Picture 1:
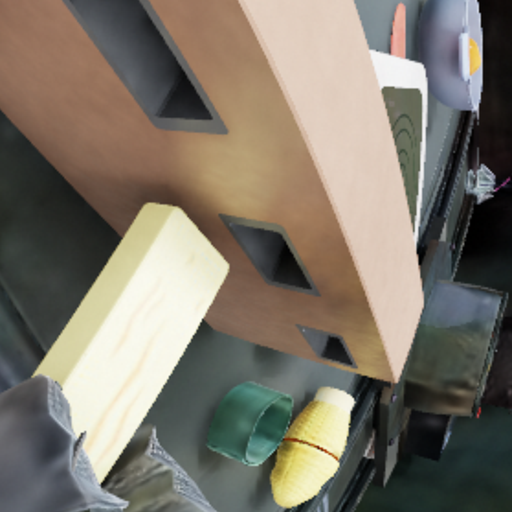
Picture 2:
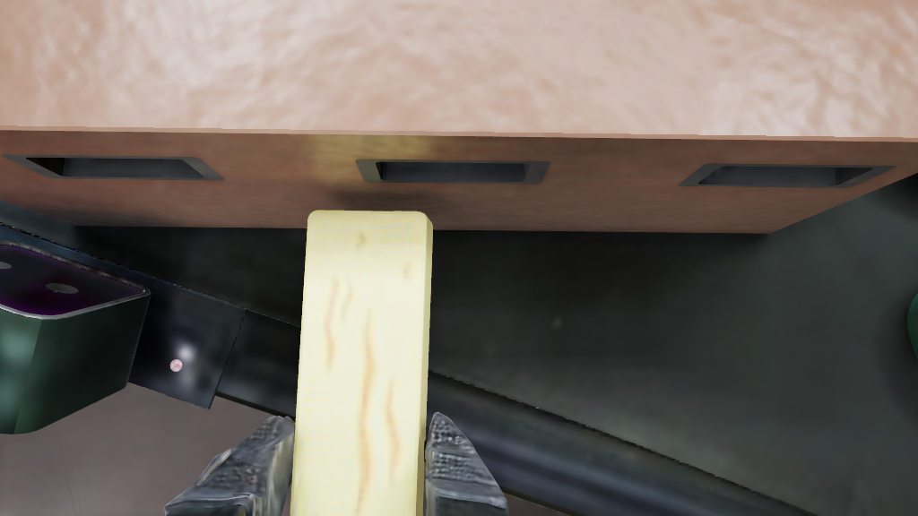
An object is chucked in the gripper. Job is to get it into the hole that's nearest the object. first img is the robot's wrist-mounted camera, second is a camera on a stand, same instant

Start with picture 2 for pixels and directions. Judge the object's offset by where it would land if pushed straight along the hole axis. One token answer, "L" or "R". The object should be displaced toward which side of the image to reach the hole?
R

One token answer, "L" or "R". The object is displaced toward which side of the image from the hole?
L

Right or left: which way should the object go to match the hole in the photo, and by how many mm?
Right, 16.3 mm

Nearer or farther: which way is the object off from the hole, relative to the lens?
Farther

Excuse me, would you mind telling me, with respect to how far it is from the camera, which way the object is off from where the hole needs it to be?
Too far from the camera
